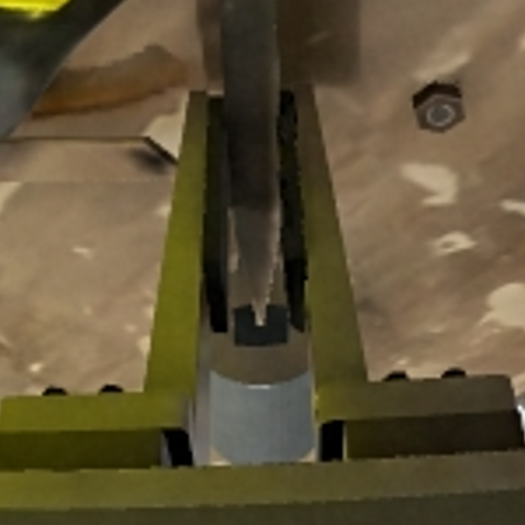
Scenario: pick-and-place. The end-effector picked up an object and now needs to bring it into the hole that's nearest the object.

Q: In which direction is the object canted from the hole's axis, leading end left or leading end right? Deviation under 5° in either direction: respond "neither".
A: neither
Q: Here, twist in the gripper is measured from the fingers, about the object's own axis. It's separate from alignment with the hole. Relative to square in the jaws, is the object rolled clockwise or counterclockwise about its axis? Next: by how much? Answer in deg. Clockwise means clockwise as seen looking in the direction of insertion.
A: Clockwise, 11°
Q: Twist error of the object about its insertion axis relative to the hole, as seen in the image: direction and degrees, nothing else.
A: clockwise 12°
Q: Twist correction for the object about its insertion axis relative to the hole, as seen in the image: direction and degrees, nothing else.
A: counterclockwise 12°
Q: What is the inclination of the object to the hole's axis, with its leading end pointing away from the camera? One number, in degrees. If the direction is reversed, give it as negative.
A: -9
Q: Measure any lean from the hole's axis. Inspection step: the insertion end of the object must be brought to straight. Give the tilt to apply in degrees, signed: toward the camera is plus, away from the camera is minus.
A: -9°
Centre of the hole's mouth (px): (261, 324)
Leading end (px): (263, 313)
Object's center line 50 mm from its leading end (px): (254, 142)
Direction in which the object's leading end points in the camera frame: [0.04, 0.71, 0.70]
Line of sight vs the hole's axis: 35°
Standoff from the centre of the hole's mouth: 5 mm
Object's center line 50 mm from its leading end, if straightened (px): (259, 166)
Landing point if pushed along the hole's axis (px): (263, 325)
